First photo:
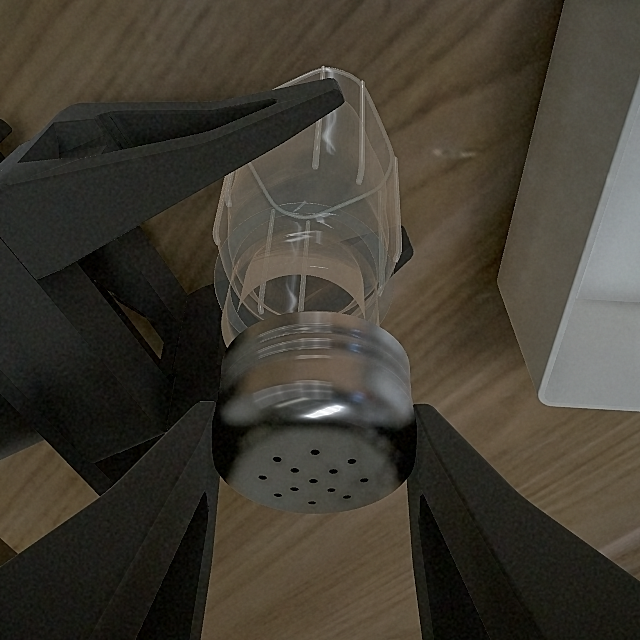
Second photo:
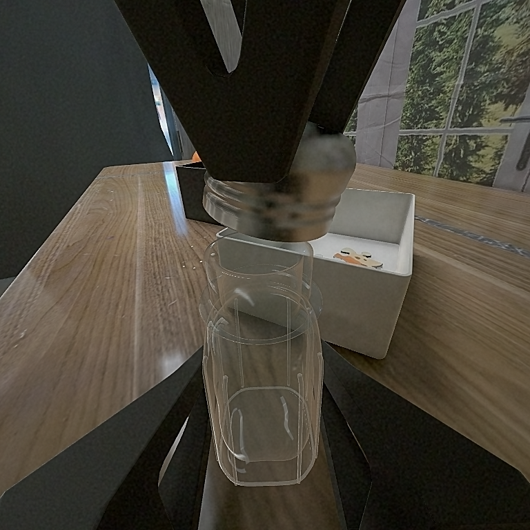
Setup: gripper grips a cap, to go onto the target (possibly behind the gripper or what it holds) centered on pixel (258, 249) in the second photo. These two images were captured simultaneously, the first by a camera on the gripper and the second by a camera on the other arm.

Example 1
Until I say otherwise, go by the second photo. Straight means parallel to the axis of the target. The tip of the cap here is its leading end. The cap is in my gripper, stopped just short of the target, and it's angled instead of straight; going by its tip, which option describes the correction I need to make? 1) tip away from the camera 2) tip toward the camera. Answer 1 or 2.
2
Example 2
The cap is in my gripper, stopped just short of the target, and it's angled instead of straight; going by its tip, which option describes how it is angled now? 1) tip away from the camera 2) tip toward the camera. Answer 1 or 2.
1
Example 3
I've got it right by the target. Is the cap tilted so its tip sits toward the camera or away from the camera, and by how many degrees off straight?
Tip away from the camera, 5°
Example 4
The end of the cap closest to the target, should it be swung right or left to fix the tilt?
It should be swung right.
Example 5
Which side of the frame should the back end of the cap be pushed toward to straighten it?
Left
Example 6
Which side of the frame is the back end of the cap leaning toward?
Right
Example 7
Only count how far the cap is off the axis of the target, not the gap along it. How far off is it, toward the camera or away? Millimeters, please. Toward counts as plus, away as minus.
-2 mm
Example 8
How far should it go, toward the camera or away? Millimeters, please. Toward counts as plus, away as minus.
+2 mm
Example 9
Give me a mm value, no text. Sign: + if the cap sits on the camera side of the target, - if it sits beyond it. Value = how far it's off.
-2
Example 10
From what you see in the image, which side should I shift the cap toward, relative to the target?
The left
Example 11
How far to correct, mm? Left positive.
3 mm
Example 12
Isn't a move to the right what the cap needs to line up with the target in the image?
No
